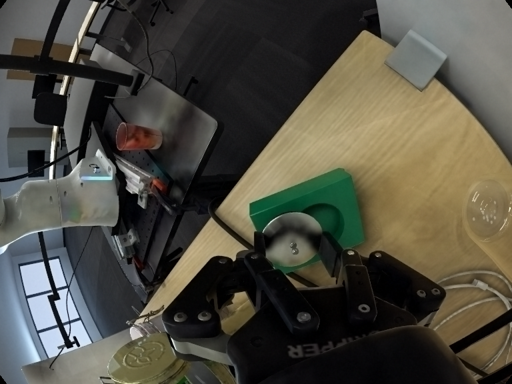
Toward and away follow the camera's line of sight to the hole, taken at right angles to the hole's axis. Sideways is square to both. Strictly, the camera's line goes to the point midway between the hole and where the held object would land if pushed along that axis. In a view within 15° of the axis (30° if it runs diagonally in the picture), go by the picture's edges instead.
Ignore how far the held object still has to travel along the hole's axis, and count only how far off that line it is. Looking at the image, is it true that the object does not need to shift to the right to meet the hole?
No
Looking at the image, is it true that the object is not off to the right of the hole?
Yes
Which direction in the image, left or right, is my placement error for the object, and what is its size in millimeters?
Left, 25 mm
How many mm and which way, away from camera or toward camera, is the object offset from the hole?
22 mm toward the camera.
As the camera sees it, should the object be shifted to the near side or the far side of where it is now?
the far side
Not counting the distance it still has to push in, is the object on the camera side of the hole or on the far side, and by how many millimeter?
On the camera side, 22 mm.
